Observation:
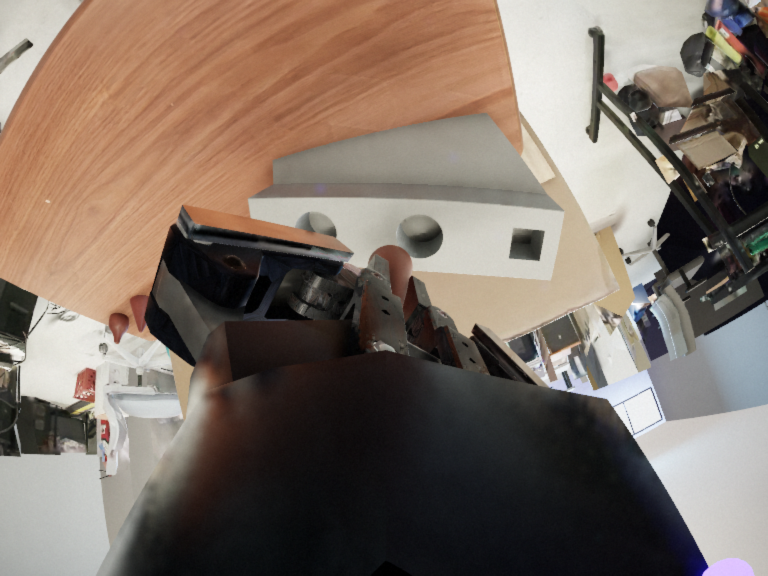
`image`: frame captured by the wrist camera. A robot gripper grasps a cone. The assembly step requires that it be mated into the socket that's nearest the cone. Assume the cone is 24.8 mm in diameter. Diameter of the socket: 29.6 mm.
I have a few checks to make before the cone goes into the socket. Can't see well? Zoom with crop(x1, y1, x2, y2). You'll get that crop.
crop(280, 180, 470, 370)
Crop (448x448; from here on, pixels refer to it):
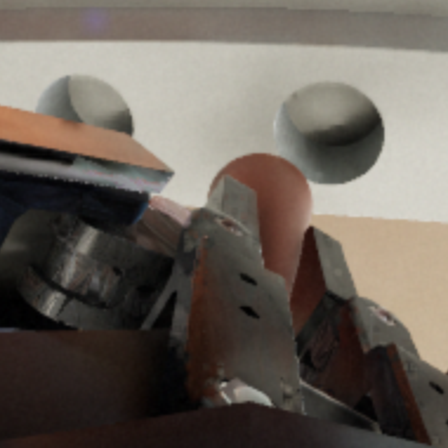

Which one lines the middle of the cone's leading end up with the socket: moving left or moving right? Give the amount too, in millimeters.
12.2 mm right

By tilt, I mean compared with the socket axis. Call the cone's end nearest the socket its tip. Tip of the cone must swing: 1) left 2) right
2

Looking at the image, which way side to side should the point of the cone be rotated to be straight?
Right

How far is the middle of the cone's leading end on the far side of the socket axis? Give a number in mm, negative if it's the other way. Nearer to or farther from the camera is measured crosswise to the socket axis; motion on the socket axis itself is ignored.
8.0

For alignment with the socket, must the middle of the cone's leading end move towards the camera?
yes

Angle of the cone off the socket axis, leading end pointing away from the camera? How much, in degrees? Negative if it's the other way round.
13

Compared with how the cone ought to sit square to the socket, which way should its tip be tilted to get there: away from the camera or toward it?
Toward it

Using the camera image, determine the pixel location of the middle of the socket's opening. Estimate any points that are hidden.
[328, 134]

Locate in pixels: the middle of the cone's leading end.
[259, 205]

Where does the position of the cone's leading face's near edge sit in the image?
[271, 154]

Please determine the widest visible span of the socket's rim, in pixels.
111

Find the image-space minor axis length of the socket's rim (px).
102

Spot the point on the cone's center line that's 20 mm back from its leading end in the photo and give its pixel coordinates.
[261, 229]

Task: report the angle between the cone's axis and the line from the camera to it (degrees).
15

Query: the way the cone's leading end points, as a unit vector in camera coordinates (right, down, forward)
[0.00, -0.32, 0.95]

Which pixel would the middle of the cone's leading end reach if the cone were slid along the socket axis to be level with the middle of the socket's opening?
[278, 149]

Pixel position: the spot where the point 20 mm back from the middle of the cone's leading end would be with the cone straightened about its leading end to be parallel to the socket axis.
[246, 246]
